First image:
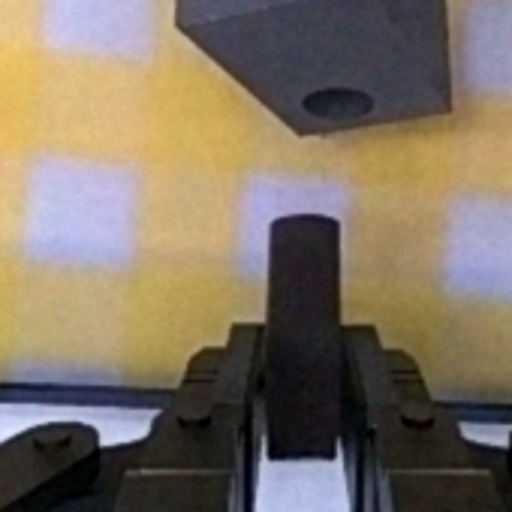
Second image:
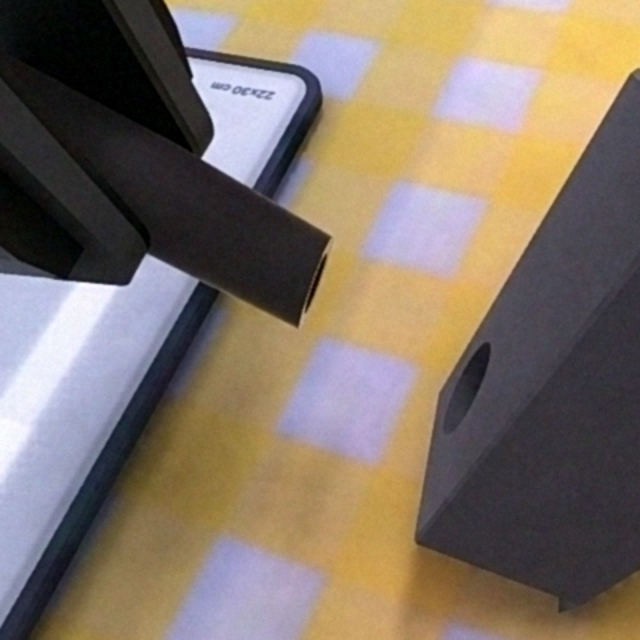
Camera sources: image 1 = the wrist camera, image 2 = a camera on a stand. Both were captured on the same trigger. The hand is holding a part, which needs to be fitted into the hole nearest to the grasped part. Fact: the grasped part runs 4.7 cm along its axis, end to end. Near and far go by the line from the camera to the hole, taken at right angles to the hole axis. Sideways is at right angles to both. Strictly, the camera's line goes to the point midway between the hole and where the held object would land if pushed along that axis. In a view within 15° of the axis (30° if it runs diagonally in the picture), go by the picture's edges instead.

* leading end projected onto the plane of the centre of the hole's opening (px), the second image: (472, 359)
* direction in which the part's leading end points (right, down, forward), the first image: [-0.01, -0.89, 0.46]
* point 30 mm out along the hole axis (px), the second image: (290, 306)
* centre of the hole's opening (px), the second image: (465, 388)
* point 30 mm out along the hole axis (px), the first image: (337, 232)
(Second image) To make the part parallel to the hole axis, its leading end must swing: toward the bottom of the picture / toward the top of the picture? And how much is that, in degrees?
2 degrees up
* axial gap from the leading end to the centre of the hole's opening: 27.9 mm
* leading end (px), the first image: (304, 224)
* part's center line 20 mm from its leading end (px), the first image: (303, 316)
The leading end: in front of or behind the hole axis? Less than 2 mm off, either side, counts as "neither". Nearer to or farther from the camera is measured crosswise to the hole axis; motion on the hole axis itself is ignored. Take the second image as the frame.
behind
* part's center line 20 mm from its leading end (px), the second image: (189, 215)
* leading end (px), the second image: (318, 284)
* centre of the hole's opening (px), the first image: (338, 104)
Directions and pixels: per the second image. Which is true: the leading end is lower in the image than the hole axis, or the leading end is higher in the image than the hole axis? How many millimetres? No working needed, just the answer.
4.8 mm higher
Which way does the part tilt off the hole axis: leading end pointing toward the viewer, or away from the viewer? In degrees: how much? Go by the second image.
5 degrees away
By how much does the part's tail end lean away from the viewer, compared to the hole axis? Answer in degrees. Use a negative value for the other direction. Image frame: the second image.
-5
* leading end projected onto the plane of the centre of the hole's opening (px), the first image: (307, 106)
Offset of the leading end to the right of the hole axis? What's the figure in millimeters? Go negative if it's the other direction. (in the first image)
-7.0
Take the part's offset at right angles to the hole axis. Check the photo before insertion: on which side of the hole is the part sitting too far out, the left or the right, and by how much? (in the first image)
The left, 7.0 mm
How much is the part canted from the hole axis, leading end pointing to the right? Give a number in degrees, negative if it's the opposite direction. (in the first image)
-1
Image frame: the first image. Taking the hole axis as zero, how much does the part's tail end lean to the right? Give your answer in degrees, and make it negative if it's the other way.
+1
